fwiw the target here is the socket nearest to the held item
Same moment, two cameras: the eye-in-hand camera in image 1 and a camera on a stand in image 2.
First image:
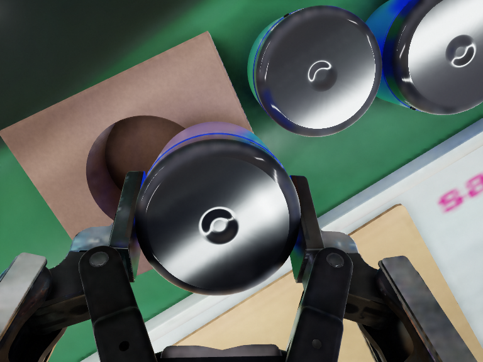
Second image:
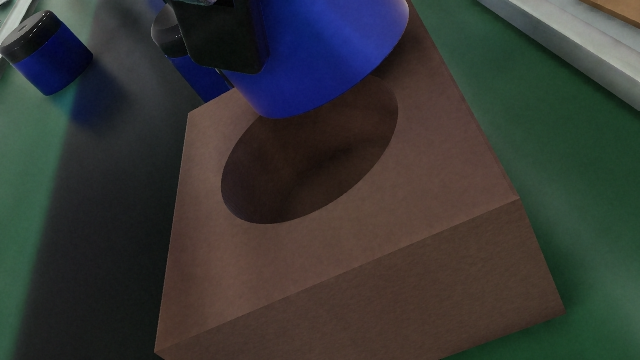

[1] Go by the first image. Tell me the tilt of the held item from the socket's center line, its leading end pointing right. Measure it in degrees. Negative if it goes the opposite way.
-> 0

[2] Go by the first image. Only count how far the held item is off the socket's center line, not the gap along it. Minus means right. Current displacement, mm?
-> -31.5 mm

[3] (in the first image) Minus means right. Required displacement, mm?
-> 31.5 mm

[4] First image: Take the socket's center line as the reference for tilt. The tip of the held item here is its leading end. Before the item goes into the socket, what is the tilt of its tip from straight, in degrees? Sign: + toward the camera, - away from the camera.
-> -4°

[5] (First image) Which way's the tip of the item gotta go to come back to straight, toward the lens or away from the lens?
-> Toward
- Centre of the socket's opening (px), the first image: (149, 177)
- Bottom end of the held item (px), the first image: (216, 183)
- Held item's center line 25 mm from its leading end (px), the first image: (217, 200)
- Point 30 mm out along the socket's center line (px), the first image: (137, 200)
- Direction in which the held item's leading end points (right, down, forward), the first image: [-0.08, -0.26, 0.96]
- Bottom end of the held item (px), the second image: (326, 54)
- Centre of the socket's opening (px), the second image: (304, 141)
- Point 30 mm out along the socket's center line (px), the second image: (248, 65)
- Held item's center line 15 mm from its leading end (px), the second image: (301, 17)
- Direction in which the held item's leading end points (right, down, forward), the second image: [0.52, 0.64, 0.56]
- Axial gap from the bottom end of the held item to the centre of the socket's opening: 6.8 mm
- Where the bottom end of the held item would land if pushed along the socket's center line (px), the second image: (336, 70)
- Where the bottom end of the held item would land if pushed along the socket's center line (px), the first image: (216, 179)

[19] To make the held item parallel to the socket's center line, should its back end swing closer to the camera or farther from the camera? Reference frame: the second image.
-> Closer

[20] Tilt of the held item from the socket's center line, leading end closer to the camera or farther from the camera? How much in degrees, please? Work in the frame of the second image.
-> 4° closer

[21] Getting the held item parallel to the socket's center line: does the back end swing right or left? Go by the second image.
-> Right

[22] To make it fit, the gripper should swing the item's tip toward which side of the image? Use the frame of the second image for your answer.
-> Left
